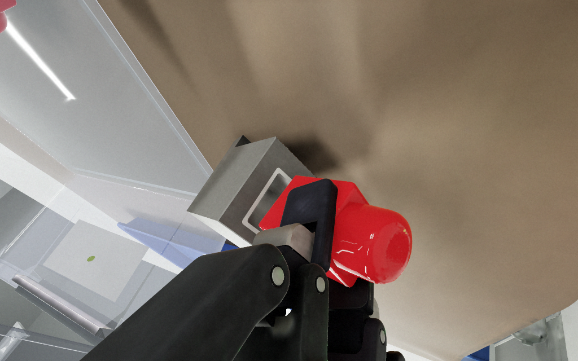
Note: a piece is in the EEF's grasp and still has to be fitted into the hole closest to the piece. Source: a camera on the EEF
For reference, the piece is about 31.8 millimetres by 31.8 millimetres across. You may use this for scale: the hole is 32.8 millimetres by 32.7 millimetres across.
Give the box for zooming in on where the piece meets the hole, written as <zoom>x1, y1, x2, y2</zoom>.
<zoom>200, 50, 450, 300</zoom>
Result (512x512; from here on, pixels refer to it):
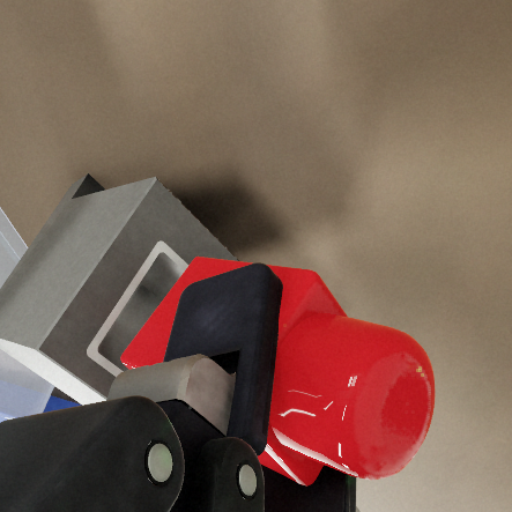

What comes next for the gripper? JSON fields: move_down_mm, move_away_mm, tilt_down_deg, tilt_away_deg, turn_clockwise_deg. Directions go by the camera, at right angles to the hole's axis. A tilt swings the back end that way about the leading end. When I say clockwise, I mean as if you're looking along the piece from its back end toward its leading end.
{"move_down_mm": -1.8, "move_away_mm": 3.7, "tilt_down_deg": -5, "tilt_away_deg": -4, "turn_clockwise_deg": -4}

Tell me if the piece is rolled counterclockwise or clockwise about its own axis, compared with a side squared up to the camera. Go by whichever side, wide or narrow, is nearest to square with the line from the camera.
clockwise

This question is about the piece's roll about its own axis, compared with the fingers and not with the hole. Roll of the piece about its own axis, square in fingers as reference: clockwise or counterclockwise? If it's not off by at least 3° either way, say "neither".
neither
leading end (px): (196, 344)
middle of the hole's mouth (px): (170, 332)
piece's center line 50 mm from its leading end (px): (369, 400)
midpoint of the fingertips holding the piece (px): (272, 330)
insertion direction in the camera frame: [-0.56, 0.01, 0.83]
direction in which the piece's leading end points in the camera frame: [-0.60, -0.09, 0.80]
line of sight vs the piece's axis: 40°
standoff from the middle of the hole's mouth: 17.7 mm
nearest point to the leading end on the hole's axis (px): (209, 339)
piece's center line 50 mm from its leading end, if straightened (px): (363, 373)
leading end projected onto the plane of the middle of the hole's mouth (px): (158, 337)
